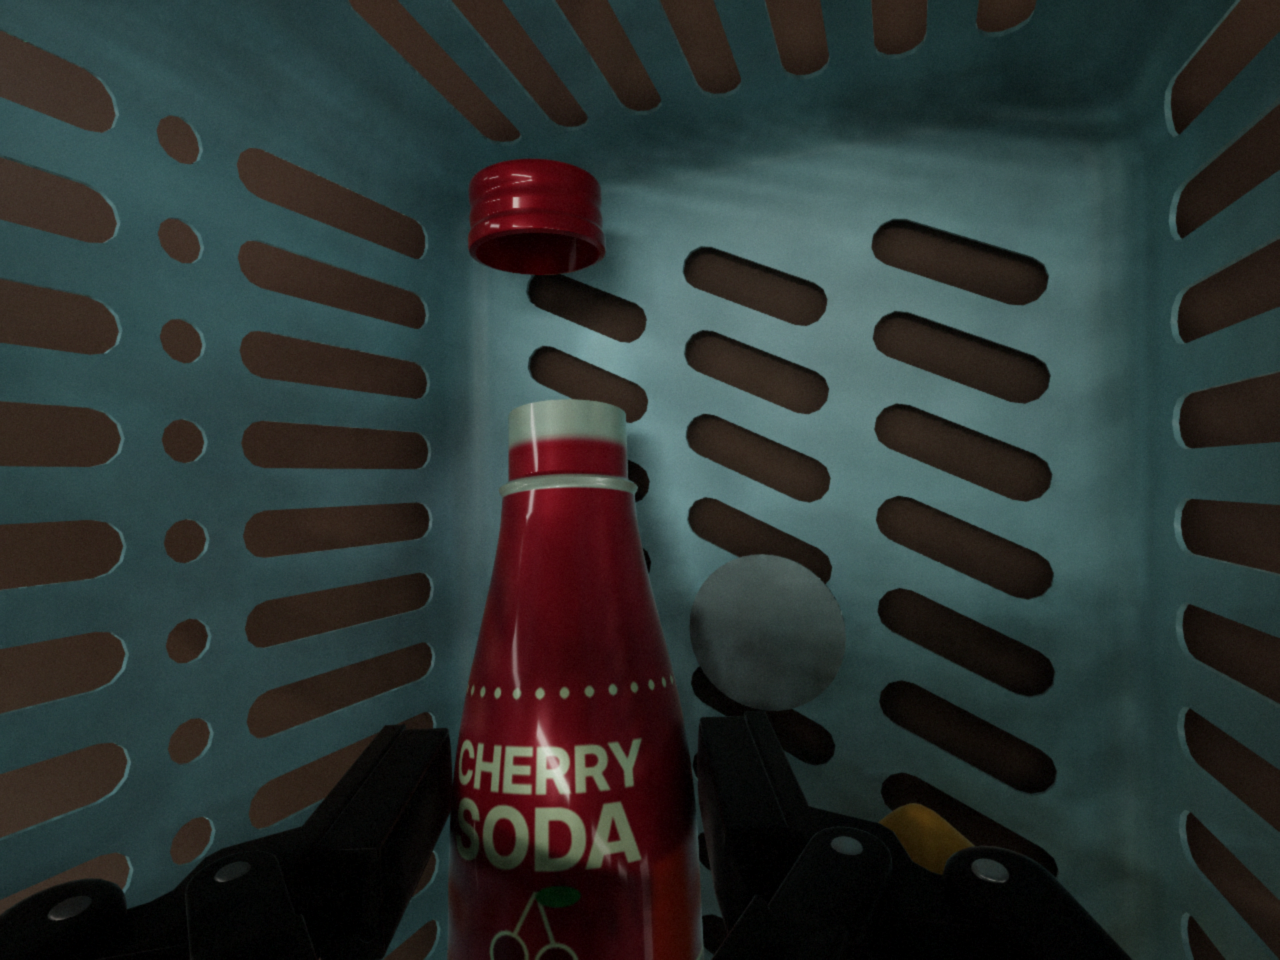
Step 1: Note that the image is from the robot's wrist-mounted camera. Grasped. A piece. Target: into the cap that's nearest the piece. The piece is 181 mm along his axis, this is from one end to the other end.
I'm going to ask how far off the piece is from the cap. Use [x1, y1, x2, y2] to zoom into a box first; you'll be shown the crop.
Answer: [330, 160, 1060, 890]
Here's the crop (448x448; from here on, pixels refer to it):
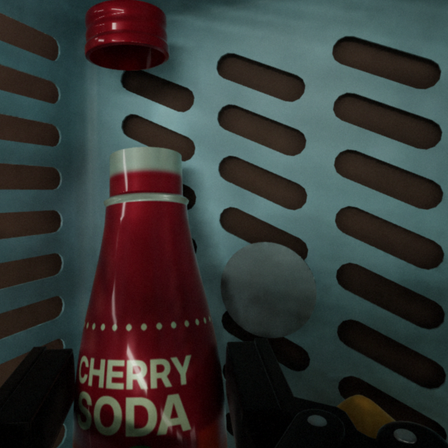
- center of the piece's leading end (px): (145,157)
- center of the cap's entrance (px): (127,58)
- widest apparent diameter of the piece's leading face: 72 px
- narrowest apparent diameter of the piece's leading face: 20 px
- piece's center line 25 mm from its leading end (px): (147,219)
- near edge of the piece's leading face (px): (146,146)
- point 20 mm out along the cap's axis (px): (130,109)
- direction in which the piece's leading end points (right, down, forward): [-0.04, -0.98, 0.18]
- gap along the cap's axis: 39 mm
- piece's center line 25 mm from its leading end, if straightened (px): (148,219)
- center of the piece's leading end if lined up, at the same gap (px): (131,157)
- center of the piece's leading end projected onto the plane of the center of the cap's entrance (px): (141,61)
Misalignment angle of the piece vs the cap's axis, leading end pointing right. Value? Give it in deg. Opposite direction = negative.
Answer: 1
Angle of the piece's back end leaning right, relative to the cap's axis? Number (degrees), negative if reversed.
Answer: -1
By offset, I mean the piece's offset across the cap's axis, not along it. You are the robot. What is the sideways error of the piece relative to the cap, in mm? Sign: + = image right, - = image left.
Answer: +5 mm
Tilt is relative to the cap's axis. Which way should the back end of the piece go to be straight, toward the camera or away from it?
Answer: Away from the camera, by 10°.
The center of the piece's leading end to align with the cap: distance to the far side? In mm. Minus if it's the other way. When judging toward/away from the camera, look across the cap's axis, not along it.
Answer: -4
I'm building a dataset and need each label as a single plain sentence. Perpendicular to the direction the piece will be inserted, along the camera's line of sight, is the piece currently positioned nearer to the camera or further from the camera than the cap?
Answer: It is positioned further from the camera.
